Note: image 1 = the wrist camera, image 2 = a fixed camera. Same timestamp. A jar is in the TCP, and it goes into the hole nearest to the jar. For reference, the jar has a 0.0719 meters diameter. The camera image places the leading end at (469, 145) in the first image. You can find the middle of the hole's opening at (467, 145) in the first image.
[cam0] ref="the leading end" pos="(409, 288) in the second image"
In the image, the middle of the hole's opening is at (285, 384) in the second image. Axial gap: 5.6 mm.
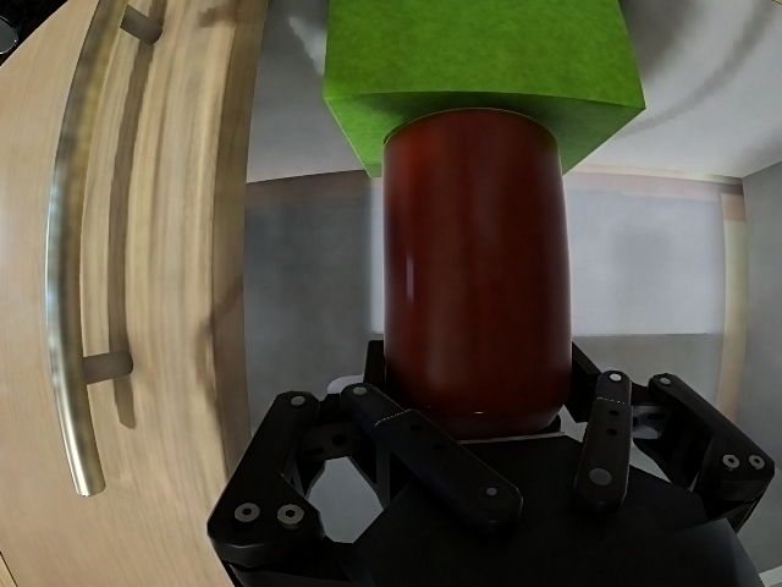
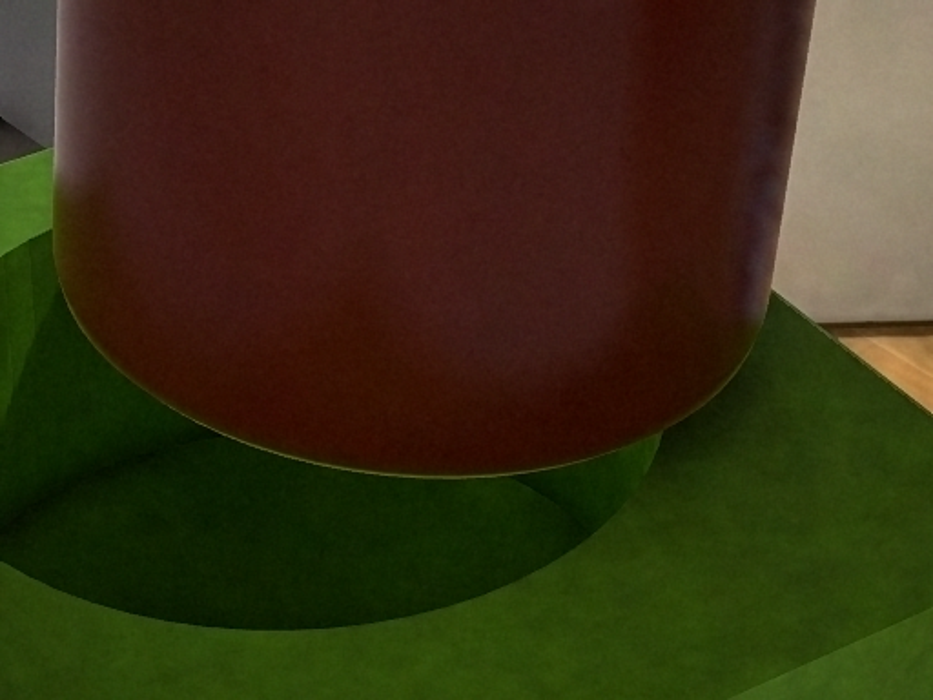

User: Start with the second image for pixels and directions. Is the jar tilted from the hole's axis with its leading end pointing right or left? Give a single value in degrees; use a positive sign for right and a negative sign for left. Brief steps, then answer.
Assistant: Leading end at (409, 288)
30 mm back along its center line: (432, 27)
If it were straight, that would be at (410, 31)
The difference has a component of 22.1 px right
At about 10.38 px/mm, that's 22.1 / 10.38 = 2.1 mm
Its tail end leans asin(2.1 / 30) = 4° that way, so its leading end points left
So: -4

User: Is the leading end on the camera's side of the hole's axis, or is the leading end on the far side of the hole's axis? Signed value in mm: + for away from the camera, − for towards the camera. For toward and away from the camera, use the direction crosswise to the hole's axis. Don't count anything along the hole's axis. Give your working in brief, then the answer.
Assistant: The second image: leading end at (409, 288), hole at (285, 384)
The first image: leading end at (469, 145), hole at (467, 145)
Let g be the gap along the axis, d the offset away from the second image's camera, and s the offset to the right in the second image
s ≈ 12.5 mm
In the second image it looks 9.5 mm out along the axis: 0.81 g + 0.59 d - 0.01 s = 9.5
In the first image it looks 0.1 mm out along the axis: 0.94 g - 0.21 d - 0.27 s = 0.1
Solving: g = 5.6 mm, d = 8.6 mm
So: 8.6

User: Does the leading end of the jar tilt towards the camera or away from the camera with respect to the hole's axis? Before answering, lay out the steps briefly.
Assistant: If it were straight, the jar would be seen about 56° from end-on
It's seen about 57° from end-on
Its tail end leans 57 - 56 = 1° away from the camera, so its leading end points towards the camera
So: Towards
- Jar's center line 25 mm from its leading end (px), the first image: (473, 203)
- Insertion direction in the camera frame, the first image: [0.00, -1.00, -0.03]
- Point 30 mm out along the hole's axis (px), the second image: (280, 129)
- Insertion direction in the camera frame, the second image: [-0.01, 0.82, 0.58]
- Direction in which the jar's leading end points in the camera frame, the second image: [-0.08, 0.83, 0.55]
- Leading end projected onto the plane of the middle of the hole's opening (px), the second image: (408, 333)
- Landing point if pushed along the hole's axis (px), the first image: (469, 133)

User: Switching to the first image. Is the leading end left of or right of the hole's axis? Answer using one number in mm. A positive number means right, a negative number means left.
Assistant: 0.9

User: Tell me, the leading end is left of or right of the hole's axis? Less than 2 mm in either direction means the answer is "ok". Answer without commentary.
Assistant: ok
